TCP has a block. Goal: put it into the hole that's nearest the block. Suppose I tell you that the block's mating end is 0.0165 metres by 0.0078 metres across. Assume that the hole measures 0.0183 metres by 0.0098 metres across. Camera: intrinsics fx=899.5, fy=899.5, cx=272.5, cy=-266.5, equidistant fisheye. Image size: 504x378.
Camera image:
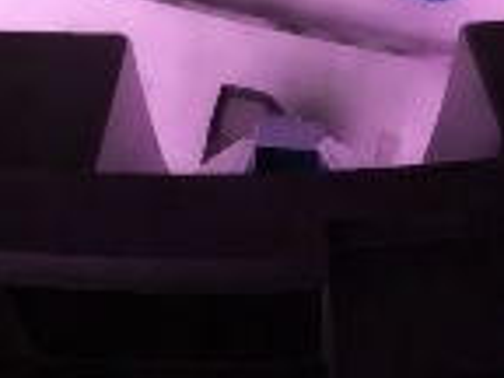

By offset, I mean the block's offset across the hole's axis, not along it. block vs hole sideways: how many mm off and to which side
7 mm, right
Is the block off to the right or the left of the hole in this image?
The right
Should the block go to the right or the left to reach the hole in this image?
The left
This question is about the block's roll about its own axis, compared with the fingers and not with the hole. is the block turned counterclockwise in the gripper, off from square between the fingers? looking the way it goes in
no
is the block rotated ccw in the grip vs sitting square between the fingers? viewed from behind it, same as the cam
no
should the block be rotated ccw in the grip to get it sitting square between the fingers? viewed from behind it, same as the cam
yes
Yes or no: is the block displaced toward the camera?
No
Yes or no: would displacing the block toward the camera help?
Yes
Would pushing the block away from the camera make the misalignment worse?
Yes
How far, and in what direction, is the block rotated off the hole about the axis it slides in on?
9 degrees counterclockwise
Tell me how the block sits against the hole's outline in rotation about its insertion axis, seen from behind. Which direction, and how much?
Counterclockwise, 9 degrees
